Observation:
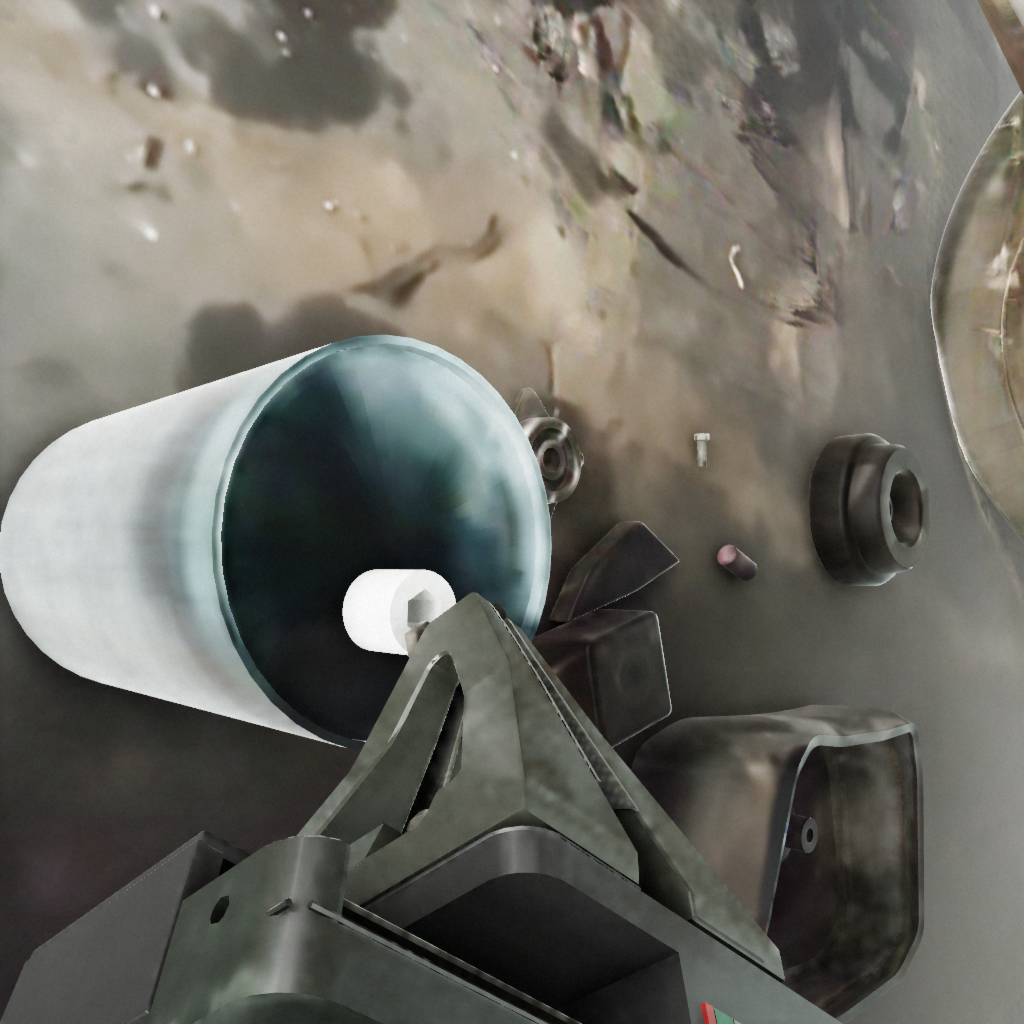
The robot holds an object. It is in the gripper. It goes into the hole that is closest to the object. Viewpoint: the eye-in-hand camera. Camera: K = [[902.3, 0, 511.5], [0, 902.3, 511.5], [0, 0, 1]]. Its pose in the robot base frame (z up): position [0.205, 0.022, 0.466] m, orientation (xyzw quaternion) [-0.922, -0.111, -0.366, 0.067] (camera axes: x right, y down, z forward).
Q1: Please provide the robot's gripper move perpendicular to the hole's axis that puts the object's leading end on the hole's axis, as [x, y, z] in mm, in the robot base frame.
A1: [2.3, 7.2, 0.0]
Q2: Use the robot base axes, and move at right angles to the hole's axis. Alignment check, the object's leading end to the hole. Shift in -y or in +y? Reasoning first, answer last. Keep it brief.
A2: Move down in the image ≈ -6.9 mm, along [0.10, -0.99, 0.00]
Move away from the camera ≈ 3.0 mm, along [0.99, 0.10, 0.00]
y: -6.9 × -0.99 + 3.0 × 0.1 = 7.1 mm
=> +y
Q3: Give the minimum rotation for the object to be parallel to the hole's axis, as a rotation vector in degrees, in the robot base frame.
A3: [18, 1, 0]
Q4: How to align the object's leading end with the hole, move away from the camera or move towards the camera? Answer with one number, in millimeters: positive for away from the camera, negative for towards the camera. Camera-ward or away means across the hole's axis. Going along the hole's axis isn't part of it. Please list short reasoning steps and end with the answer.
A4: Leading end at (419, 645), hole at (424, 613)
Gap along the axis ≈ 3.2 mm
Pushed straight in, it lands at (410, 644)
Its miss has a component of 11.0 px towards the camera
Scale that way ≈ 3.7 px/mm
Offset = 11.0 / 3.7 = 3.0 mm
=> 3.0
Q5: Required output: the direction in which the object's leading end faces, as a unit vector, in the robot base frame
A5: [0.03, -0.31, -0.95]
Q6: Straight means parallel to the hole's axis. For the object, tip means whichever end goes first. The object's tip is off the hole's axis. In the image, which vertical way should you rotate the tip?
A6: Up
